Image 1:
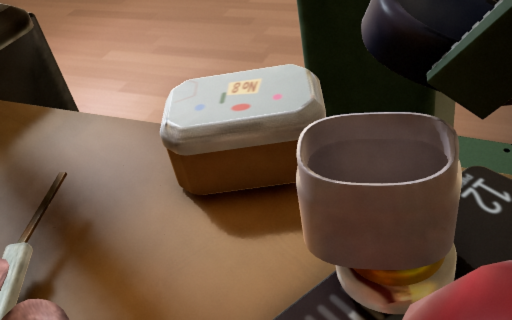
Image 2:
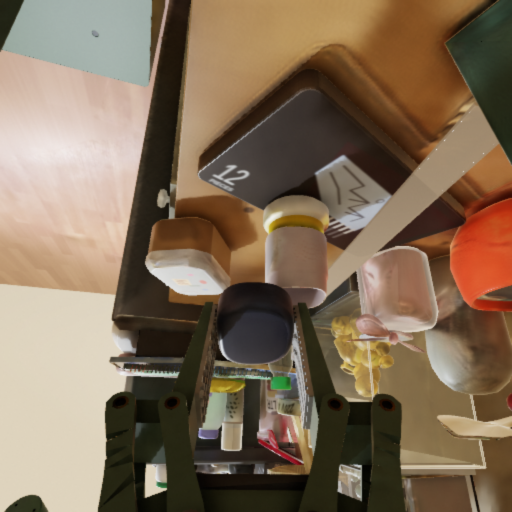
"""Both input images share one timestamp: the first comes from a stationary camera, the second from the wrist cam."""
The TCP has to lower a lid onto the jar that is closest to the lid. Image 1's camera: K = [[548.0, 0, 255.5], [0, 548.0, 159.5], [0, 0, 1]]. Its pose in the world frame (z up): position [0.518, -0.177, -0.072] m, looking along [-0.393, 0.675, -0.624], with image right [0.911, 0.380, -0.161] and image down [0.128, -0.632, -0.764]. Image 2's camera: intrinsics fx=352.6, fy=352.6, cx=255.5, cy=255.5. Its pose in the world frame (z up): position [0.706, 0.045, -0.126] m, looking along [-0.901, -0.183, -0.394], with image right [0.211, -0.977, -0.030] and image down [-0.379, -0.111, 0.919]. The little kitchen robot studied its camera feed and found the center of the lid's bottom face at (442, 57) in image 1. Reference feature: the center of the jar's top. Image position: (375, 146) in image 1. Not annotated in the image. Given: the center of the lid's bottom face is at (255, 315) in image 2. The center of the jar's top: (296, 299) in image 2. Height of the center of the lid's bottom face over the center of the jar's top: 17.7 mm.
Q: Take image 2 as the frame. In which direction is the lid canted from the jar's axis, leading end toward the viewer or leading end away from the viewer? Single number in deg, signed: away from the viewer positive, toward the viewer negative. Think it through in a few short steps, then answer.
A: If it were straight, the lid would be seen about 76° from end-on
It's seen about 53° from end-on
Its back end leans 76 - 53 = 23° toward the viewer, so its leading end points away from the viewer
Answer: 23

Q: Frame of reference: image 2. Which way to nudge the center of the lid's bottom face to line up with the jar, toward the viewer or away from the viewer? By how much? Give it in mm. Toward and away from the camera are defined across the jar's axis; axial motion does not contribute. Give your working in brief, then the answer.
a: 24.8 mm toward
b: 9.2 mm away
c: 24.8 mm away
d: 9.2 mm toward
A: Image 2: leading end at (255, 315), jar at (296, 299)
Image 1: leading end at (442, 57), jar at (375, 146)
Let g be the gap along the axis, d the offset away from image 2's camera, and s the offset to the right in image 2
s ≈ -26.1 mm
In image 2 it looks 9.7 mm out along the axis: 0.96 g + 0.28 d + 0.02 s = 9.7
In image 1 it looks 24.3 mm across the axis (right is positive): -1.0 d + 0.02 s = 24.3
Solving: g = 17.9 mm, d = -24.8 mm
Answer: c

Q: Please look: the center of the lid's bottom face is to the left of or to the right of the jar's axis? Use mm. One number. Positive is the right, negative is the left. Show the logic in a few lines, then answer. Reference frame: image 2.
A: Leading end at (255, 315), jar at (296, 299)
Gap along the axis ≈ 17.7 mm
Pushed straight on, it lands at (256, 287)
Its miss has a component of 39.6 px to the left
Scale that way ≈ 1.51 px/mm
Offset = 39.6 / 1.51 = 26.2 mm
Answer: -26.2
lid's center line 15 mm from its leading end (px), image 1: (463, 21)
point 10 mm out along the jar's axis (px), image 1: (374, 122)
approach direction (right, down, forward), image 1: [0.16, 0.76, 0.62]
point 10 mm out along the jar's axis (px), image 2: (296, 313)
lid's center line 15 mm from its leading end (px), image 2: (255, 336)
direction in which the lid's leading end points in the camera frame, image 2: [-0.01, -0.68, 0.73]
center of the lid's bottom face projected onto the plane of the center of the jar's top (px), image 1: (439, 99)

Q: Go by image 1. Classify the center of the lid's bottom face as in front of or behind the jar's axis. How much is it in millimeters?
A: behind, 28.2 mm
